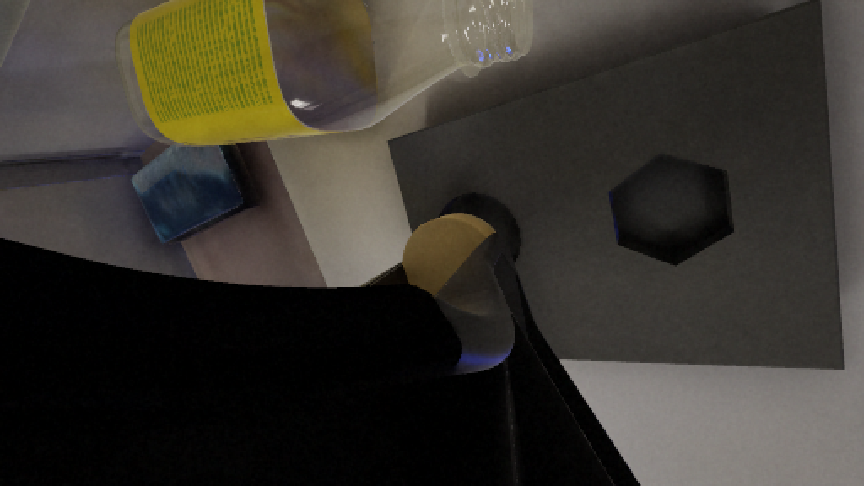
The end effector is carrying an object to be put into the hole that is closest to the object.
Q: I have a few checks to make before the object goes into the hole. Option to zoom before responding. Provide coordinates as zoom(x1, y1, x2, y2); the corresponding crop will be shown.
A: zoom(370, 150, 580, 360)
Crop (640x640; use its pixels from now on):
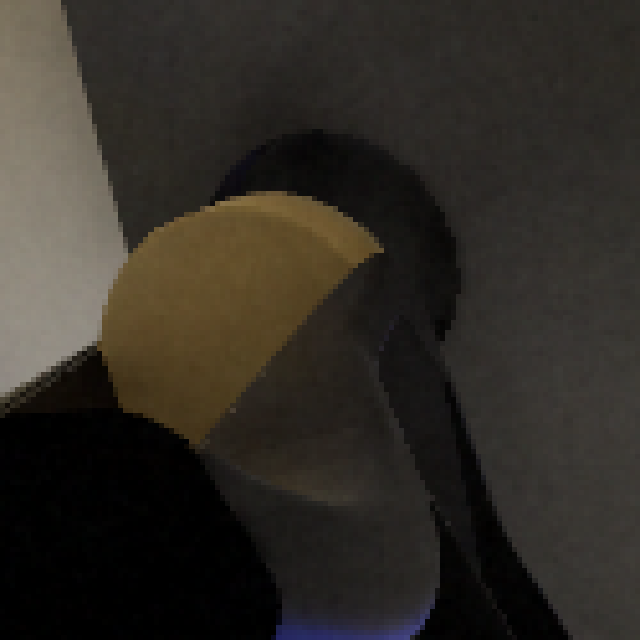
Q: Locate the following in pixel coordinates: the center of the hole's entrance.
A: x=323, y=269
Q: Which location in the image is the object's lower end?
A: x=275, y=333
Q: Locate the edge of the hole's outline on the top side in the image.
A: x=328, y=131
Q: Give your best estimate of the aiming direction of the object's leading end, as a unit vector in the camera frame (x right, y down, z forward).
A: [0.36, -0.18, 0.91]
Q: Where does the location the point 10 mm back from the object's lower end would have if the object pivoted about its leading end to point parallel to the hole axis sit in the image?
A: x=236, y=362
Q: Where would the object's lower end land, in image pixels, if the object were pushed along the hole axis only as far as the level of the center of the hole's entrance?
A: x=317, y=301
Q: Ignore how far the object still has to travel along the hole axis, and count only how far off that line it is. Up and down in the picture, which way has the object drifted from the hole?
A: Down
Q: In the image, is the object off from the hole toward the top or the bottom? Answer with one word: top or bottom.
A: bottom
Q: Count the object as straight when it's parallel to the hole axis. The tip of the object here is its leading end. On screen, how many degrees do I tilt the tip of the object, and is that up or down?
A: 7°, up
